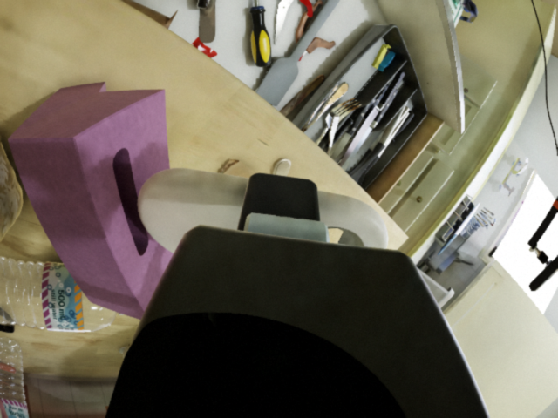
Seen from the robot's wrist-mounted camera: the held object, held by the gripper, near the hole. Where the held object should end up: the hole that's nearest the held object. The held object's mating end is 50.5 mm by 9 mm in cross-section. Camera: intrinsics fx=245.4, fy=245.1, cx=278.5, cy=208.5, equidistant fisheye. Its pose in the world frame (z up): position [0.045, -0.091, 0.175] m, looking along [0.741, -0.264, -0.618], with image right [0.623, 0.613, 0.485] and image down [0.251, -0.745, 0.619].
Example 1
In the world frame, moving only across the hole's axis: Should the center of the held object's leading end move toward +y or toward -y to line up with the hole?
+y

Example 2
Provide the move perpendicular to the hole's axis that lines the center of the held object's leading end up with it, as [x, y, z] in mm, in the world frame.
[-3.8, 2.4, 2.7]

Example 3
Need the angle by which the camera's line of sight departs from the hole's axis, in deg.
59 degrees

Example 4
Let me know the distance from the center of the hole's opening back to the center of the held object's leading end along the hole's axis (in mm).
2 mm

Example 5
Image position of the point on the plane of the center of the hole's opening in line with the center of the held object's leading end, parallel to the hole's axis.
(137, 210)

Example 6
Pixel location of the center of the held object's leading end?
(140, 211)

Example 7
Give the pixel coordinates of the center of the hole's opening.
(132, 208)

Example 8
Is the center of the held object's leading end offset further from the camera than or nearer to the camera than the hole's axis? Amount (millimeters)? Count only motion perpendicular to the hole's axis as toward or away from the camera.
Further, 5 mm

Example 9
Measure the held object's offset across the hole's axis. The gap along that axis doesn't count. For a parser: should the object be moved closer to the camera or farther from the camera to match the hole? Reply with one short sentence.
It should be moved closer to the camera.

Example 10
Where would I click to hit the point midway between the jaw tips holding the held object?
(273, 226)

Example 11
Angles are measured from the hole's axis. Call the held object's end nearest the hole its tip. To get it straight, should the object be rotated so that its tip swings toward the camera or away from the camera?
Toward the camera

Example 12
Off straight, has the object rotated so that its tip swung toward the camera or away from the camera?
Away from the camera

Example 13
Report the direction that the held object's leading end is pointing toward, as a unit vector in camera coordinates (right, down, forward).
[-0.98, -0.18, 0.00]

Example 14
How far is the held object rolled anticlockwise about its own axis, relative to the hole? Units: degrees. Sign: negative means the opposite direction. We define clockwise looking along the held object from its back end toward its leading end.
6

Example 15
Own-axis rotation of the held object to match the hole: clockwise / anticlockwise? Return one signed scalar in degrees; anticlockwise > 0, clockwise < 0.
-6

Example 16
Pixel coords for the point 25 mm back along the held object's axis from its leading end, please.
(192, 222)

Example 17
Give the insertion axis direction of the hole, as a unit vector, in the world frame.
[-0.68, -0.49, -0.54]
